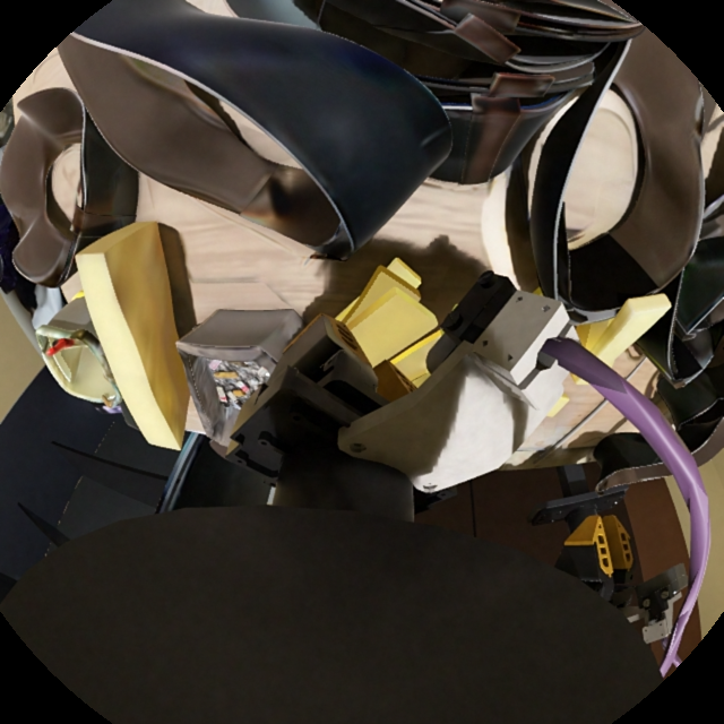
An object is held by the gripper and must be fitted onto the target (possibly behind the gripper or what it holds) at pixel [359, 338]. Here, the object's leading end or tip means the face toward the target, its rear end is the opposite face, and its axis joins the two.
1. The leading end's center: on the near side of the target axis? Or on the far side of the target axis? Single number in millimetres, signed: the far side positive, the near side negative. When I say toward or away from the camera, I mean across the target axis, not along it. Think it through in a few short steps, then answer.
Leading end at (359, 343), target at (359, 338)
Gap along the axis ≈ 8.4 mm
Pushed straight on, it lands at (360, 335)
Its miss has a component of 3.3 px to the near side
Scale that way ≈ 1.2 px/mm
Offset = 3.3 / 1.2 = 2.8 mm
So: -2.8
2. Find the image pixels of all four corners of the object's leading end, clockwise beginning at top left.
(297, 366), (398, 280), (434, 316), (330, 389)
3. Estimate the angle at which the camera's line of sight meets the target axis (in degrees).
37°
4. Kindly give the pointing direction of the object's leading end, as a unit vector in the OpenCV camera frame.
[0.11, -0.67, 0.74]
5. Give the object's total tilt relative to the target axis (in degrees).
1°
